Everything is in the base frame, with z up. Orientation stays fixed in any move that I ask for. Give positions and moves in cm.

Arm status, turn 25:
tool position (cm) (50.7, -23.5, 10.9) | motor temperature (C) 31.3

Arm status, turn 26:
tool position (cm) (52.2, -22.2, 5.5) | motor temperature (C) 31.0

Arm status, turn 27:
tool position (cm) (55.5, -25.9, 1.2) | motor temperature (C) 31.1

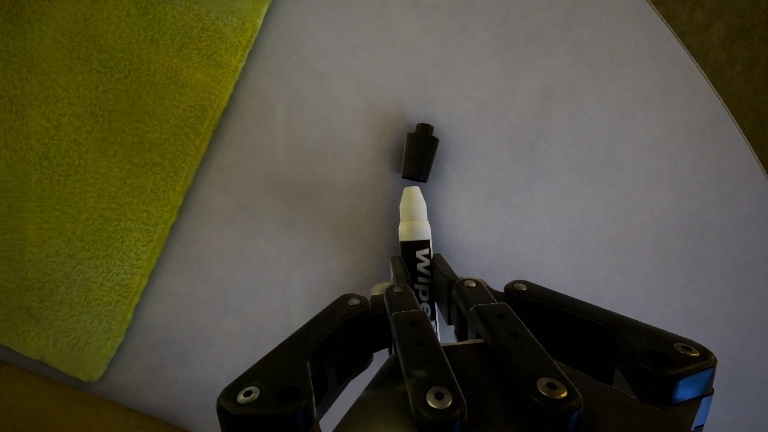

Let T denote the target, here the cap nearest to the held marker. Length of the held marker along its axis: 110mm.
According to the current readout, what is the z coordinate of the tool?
1.2
